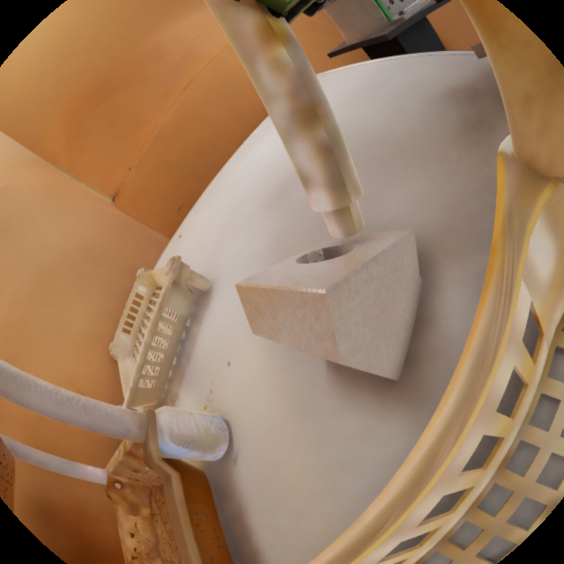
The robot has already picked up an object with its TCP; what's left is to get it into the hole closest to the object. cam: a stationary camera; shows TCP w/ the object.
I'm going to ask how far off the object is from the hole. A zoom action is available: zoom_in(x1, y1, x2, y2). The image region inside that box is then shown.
zoom_in(260, 0, 530, 270)
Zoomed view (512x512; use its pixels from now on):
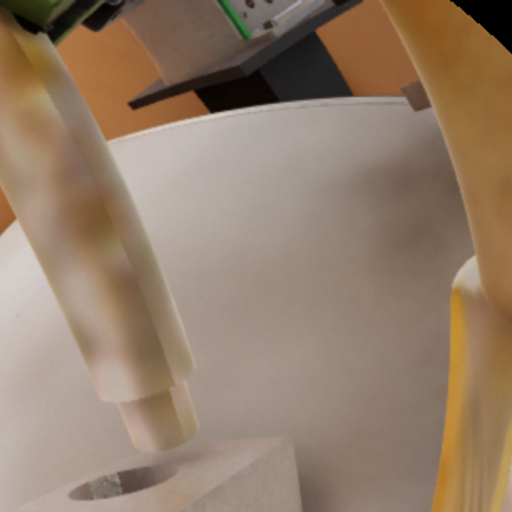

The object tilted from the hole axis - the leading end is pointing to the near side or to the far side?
Far side

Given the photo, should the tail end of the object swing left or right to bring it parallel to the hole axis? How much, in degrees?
Right, 6°

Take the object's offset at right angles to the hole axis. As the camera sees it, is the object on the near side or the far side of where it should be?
the far side

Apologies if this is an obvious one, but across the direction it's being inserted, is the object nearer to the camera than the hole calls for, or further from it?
further
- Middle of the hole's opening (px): (122,481)
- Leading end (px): (166,434)
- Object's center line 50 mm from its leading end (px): (64,186)
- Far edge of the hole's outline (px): (123,470)
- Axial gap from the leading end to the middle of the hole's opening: 4.6 mm
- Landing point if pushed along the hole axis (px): (171,457)
